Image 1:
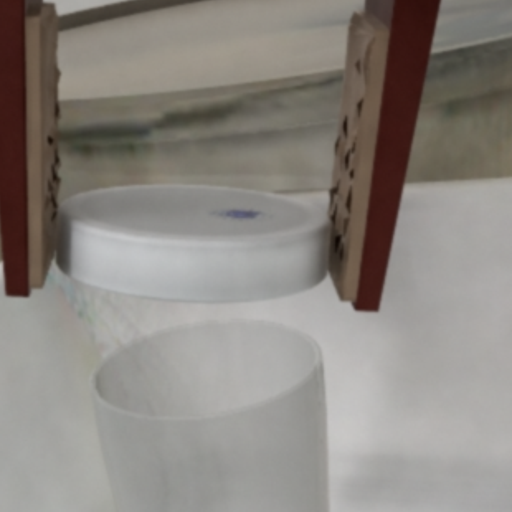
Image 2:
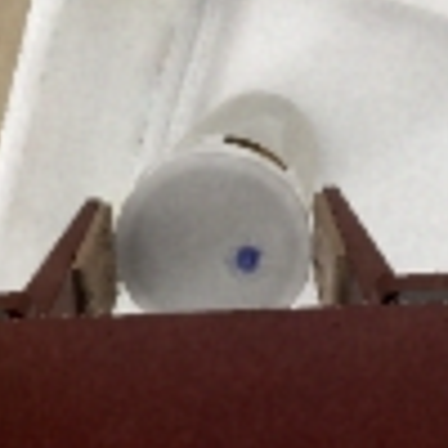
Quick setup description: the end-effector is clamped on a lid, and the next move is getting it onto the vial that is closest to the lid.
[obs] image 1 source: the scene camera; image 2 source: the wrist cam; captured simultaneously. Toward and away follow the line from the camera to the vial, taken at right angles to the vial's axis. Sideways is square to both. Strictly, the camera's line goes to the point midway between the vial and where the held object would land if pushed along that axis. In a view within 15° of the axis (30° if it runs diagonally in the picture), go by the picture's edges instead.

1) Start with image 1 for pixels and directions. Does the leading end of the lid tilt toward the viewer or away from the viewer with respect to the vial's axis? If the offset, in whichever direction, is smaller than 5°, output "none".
none

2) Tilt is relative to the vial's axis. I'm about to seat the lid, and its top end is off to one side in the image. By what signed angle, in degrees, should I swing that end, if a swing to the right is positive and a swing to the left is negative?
-11°
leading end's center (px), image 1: [191, 265]
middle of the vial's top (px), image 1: [204, 363]
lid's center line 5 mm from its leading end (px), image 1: [192, 234]
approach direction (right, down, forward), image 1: [0.15, 0.88, 0.46]
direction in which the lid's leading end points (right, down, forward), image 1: [-0.03, 0.91, 0.41]
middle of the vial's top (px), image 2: [226, 210]
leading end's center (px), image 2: [213, 237]
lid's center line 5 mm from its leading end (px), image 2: [212, 244]
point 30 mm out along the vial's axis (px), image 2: [201, 259]
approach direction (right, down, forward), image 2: [0.23, -0.31, 0.92]
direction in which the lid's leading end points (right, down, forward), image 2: [0.06, -0.25, 0.97]
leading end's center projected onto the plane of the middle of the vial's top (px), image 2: [227, 209]
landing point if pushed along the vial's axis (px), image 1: [204, 363]
